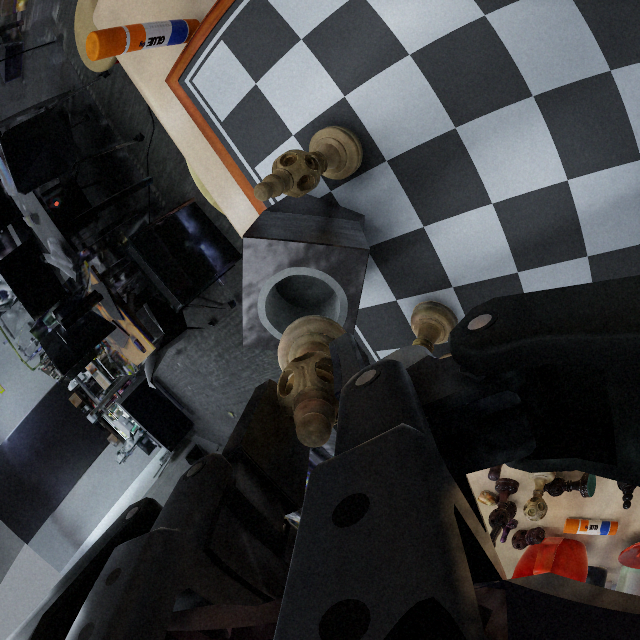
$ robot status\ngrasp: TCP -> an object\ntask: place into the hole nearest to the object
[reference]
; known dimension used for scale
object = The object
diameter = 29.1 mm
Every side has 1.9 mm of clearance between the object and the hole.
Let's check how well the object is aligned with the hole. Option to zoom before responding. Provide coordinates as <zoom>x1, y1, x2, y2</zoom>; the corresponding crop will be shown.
<zoom>100, 210, 470, 580</zoom>
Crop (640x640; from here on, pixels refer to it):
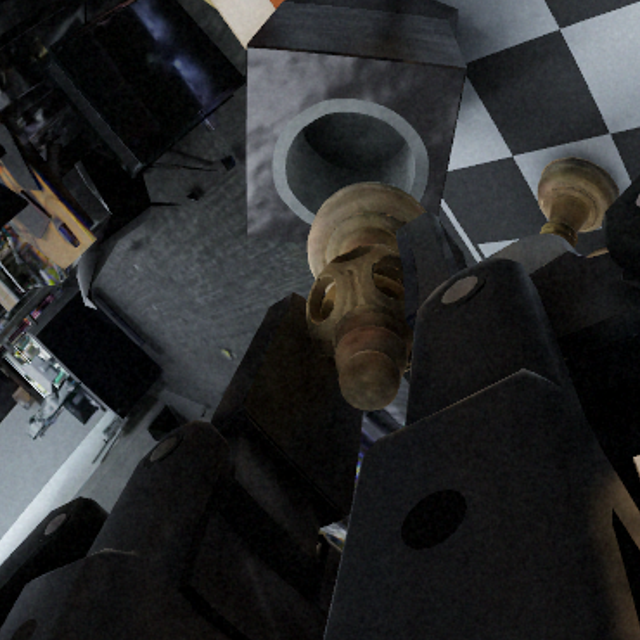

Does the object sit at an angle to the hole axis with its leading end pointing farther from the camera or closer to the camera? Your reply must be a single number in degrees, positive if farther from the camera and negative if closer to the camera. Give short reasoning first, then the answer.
Leading end at [371, 240]
50 mm back along its center line: [369, 334]
If it were straight, that would be at [363, 414]
The difference has a component of 66.8 px closer to the camera
At about 3.96 px/mm, that's 66.8 / 3.96 = 16.9 mm
Its tail end leans asin(16.9 / 50) = 20° that way, so its leading end points farther from the camera
Answer: 20

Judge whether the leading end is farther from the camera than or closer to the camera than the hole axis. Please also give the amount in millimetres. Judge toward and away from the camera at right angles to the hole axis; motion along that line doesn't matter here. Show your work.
Leading end at [371, 240], hole at [349, 171]
Gap along the axis ≈ 17.3 mm
Pushed straight in, it lands at [373, 201]
Its miss has a component of 27.9 px farther from the camera
Scale that way ≈ 3.33 px/mm
Offset = 27.9 / 3.33 = 8.4 mm
Answer: farther, 8.4 mm

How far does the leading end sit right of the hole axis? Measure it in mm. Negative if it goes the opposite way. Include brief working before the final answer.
Leading end at [371, 240], hole at [349, 171]
Gap along the axis ≈ 17.3 mm
Pushed straight in, it lands at [373, 201]
Its miss has a component of 25.9 px right
Scale that way ≈ 3.88 px/mm
Offset = 25.9 / 3.88 = 6.7 mm
Answer: 6.7
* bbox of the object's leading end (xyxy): [311, 181, 432, 296]
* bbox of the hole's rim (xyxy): [285, 112, 414, 224]
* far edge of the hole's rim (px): [346, 225]
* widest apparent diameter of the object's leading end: 122 px
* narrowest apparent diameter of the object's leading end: 116 px
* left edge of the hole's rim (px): [284, 166]
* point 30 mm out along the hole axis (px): [341, 241]
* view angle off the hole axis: 29°
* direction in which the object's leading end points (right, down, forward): [-0.01, -0.20, 0.98]
